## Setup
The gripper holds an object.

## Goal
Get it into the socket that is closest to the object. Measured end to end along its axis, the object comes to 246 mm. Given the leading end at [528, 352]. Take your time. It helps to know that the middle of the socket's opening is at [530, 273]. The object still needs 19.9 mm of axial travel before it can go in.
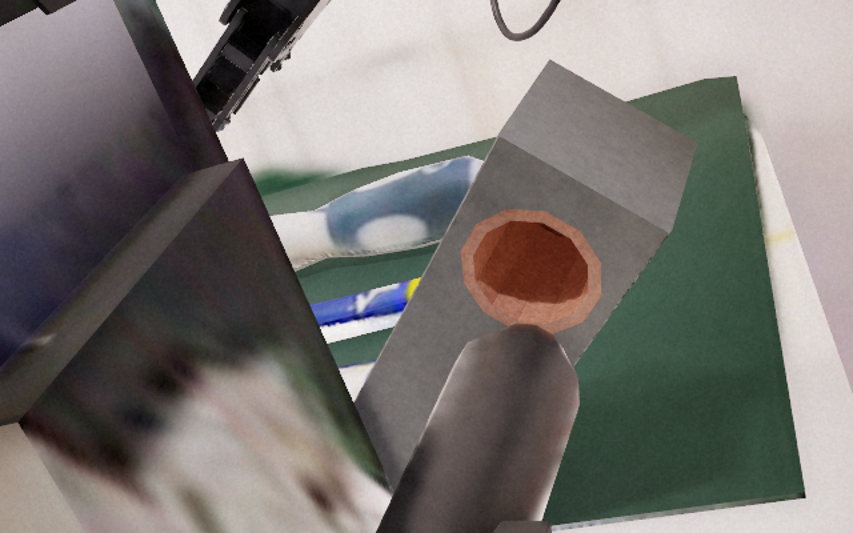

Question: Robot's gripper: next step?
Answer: Shift the object 6 mm left and 3 mm towards the camera. Then push it straight in.
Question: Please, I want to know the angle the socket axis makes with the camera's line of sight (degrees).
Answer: 34.3
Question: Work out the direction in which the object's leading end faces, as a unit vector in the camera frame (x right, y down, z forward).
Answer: [0.31, -0.53, 0.79]
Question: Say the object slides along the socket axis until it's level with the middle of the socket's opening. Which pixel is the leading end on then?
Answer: [552, 297]
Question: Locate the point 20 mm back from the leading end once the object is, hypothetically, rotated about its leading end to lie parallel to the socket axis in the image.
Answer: [500, 417]
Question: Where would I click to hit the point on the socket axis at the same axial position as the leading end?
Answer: [503, 326]
